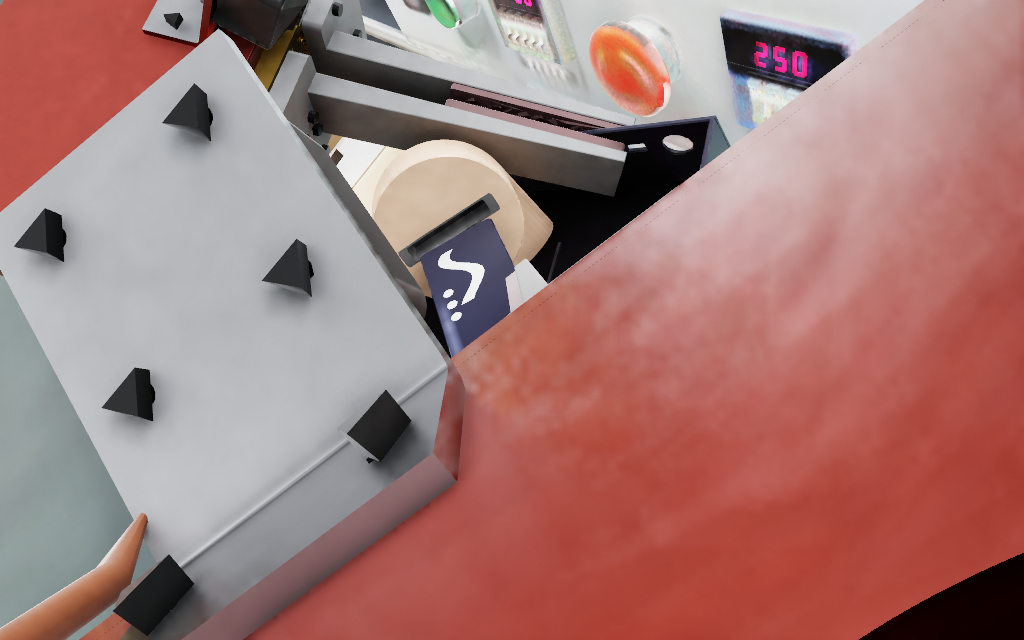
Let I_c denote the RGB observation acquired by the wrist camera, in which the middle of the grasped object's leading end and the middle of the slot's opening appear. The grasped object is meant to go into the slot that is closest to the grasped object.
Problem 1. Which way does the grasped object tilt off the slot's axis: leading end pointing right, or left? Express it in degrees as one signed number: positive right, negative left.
-5
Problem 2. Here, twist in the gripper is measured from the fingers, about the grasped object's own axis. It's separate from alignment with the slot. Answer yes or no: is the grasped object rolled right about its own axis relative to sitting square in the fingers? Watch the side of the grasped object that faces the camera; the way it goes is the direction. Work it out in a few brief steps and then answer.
Across its leading end, its midline runs from [420, 258] to [491, 218]
Square in the fingers, that would run from [423, 261] to [489, 214]
So it's rolled about 7° right
=> Yes
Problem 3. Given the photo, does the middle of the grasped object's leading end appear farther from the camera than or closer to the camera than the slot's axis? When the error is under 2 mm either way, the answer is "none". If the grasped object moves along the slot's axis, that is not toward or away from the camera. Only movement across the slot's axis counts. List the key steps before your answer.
Leading end at [455, 238], slot at [448, 230]
Gap along the axis ≈ 3.7 mm
Pushed straight in, it lands at [454, 233]
Its miss has a component of 4.5 px farther from the camera
Scale that way ≈ 3.32 px/mm
Offset = 4.5 / 3.32 = 1.4 mm
=> none
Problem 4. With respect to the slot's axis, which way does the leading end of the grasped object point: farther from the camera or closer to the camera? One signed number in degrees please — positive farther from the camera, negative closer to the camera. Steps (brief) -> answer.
If it were straight, the grasped object would be seen about 21° from end-on
It's seen about 34° from end-on
Its tail end leans 34 - 21 = 13° farther from the camera, so its leading end points closer to the camera
=> -13
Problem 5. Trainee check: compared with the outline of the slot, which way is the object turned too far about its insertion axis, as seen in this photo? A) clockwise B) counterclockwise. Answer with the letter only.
A
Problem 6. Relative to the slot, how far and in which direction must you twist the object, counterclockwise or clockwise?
Twist it 4° counterclockwise.
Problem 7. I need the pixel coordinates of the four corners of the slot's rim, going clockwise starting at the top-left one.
[405, 248], [482, 198], [492, 212], [415, 262]
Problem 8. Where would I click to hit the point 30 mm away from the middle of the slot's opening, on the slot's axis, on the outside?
[457, 272]
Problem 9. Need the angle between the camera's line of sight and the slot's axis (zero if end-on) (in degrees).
20
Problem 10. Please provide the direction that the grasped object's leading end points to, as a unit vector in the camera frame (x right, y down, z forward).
[-0.27, -0.60, 0.76]
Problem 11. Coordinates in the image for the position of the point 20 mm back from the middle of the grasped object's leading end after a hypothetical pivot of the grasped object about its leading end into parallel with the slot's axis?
[462, 266]
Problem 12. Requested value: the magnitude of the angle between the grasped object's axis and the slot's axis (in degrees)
13
